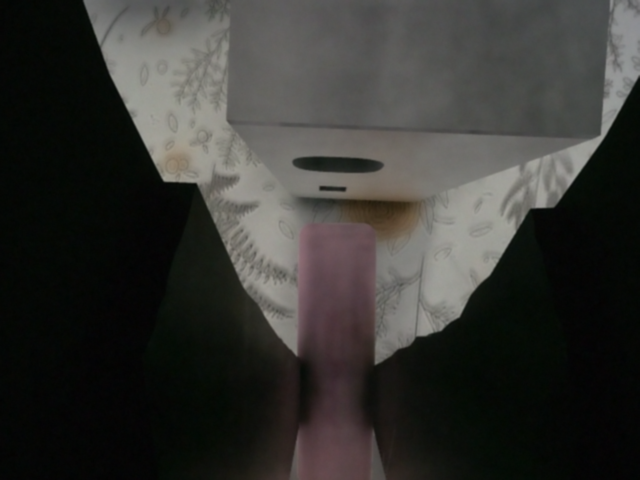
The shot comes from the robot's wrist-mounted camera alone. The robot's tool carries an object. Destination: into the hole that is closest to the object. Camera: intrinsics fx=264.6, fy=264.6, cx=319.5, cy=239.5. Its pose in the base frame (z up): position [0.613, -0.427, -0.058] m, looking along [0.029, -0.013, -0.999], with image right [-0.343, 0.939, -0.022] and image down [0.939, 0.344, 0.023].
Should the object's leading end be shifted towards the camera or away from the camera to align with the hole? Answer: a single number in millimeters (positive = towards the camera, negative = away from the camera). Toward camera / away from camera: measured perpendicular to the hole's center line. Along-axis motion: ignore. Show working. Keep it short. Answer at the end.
Leading end at [337, 223], hole at [337, 165]
Gap along the axis ≈ 17.2 mm
Pushed straight in, it lands at [340, 164]
Its miss has a component of 1.4 px towards the camera
Scale that way ≈ 0.88 px/mm
Offset = 1.4 / 0.88 = 1.6 mm
So: -1.6
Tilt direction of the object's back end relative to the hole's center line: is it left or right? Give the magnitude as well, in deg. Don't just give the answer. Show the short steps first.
Leading end at [337, 223]
50 mm back along its center line: [335, 384]
If it were straight, that would be at [329, 390]
The difference has a component of 5.6 px right
At about 3.29 px/mm, that's 5.6 / 3.29 = 1.7 mm
Its back end leans asin(1.7 / 50) = 2° that way, so its leading end points left
So: Right, 2°
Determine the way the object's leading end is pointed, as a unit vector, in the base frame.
[-0.94, -0.33, 0.06]
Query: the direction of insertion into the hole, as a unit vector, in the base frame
[-0.95, -0.30, 0.00]
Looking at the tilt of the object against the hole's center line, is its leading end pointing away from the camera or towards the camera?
Towards
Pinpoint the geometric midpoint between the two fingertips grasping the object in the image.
[334, 356]
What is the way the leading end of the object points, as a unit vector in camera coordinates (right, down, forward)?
[0.01, -1.00, -0.09]
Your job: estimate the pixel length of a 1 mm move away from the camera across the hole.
0.9
